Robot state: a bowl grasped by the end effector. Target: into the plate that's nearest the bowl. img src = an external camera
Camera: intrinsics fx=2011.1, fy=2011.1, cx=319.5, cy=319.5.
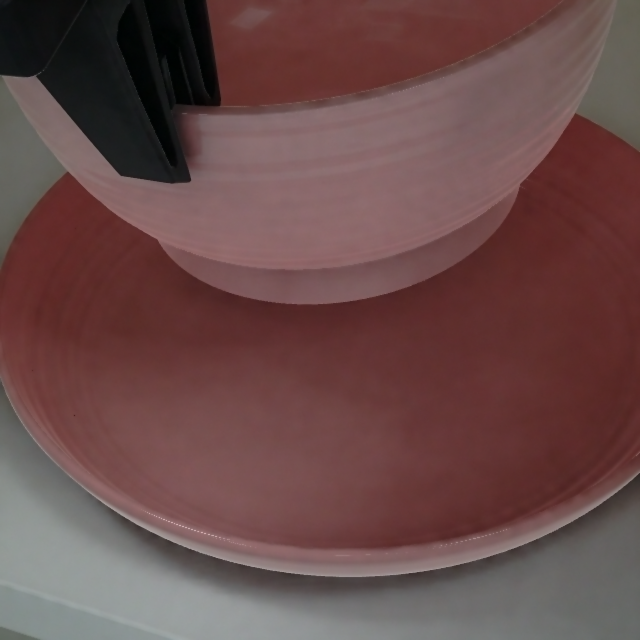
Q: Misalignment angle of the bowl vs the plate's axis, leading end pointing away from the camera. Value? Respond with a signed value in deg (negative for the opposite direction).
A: -1

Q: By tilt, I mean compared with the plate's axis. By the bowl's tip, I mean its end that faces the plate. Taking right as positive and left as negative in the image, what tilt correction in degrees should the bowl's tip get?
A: -5°

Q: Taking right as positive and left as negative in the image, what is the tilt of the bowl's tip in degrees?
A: 5°

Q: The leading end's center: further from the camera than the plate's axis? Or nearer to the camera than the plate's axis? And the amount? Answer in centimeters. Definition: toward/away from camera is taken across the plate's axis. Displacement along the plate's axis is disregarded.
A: further, 2.88 cm

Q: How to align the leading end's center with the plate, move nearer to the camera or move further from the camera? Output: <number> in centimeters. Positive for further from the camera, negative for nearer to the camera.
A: -2.88

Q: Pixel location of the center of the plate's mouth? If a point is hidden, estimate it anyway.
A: (356, 280)

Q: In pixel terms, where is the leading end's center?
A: (334, 182)

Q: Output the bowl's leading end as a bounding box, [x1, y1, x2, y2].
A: [149, 74, 521, 306]

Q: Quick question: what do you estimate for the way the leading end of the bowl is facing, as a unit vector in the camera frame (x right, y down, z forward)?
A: [0.12, 0.74, 0.66]

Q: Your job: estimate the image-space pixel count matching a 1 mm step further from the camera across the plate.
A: 2.8

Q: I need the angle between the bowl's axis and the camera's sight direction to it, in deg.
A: 53 deg

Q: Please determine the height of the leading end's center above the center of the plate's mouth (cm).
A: 0.68 cm

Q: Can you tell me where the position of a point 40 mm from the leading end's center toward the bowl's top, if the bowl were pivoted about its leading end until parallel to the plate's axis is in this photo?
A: (328, 46)

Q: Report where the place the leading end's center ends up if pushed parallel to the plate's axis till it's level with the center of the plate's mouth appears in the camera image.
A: (334, 204)
